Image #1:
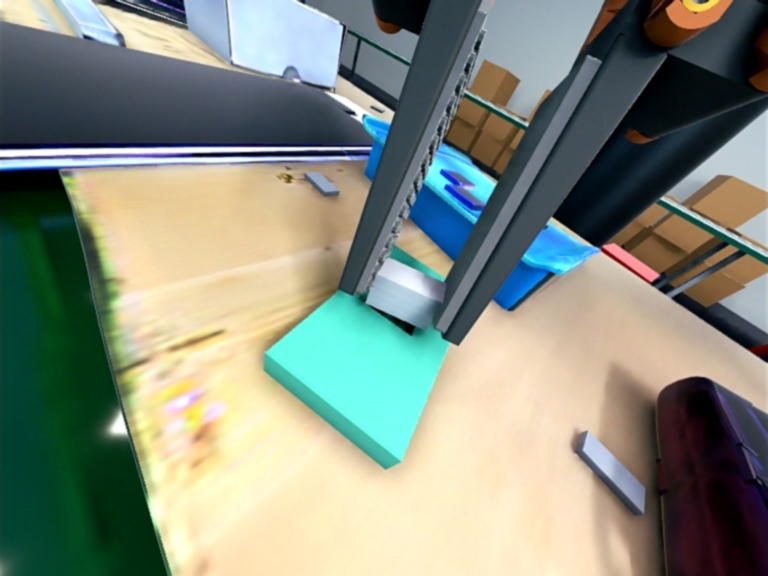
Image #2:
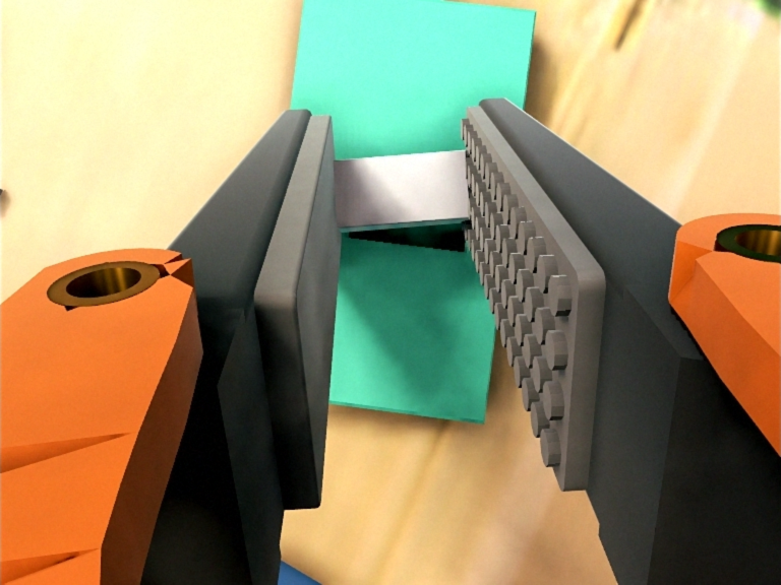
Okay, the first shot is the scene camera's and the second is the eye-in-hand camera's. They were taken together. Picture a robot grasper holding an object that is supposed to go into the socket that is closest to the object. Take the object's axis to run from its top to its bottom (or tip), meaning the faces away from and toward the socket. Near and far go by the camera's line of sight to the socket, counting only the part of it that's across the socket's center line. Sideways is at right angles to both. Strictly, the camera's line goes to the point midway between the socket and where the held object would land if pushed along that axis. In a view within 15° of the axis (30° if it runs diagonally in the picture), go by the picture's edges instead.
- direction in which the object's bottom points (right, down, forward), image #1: [-0.31, 0.71, 0.63]
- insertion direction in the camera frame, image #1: [-0.35, 0.66, 0.66]
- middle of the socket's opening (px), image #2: [409, 213]
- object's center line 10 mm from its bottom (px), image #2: [400, 190]
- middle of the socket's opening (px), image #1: [392, 307]
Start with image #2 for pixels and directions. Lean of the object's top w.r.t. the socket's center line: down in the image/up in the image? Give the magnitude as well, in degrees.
2.1 deg down
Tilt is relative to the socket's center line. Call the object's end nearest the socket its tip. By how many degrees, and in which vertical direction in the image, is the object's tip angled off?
2.1° up
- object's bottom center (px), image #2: [398, 197]
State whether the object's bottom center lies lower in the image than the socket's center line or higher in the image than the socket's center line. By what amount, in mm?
2.1 mm higher
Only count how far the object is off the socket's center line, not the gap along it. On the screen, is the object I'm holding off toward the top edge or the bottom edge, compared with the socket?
top
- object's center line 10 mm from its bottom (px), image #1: [411, 283]
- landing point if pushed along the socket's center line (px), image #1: [394, 314]
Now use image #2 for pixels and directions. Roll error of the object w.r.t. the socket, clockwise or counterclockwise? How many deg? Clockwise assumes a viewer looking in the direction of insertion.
11.8 deg counterclockwise
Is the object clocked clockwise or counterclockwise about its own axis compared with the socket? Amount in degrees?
11.8 deg counterclockwise
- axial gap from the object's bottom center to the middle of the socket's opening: 4.2 mm
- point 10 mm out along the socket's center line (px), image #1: [404, 287]
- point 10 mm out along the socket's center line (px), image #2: [408, 206]
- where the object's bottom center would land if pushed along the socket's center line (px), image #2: [399, 200]
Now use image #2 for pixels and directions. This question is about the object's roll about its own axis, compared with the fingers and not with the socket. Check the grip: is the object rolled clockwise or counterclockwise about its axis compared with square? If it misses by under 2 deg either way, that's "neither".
neither
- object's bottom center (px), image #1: [399, 306]
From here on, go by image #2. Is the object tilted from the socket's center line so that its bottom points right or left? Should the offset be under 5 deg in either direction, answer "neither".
neither
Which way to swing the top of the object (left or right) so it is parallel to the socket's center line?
left
